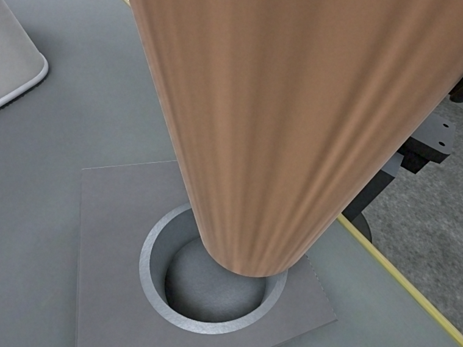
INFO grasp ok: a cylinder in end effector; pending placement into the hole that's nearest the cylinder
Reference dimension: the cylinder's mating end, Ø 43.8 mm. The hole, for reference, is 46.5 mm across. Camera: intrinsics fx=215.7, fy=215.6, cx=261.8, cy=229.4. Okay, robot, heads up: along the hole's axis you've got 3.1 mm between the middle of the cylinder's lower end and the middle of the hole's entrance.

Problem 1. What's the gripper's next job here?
Tilt the cylinder's tail end 3° right and 5° to the far side, pivoting on its bottom. Shift the cylinder 1.13 cm left and 1.50 cm to the near side. Then push it straight in.
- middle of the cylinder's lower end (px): (256, 222)
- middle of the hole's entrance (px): (219, 254)
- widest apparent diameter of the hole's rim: 131 px
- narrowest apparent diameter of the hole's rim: 119 px
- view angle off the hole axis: 24°
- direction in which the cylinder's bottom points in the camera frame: [-0.13, 0.44, 0.89]
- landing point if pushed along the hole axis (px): (254, 226)
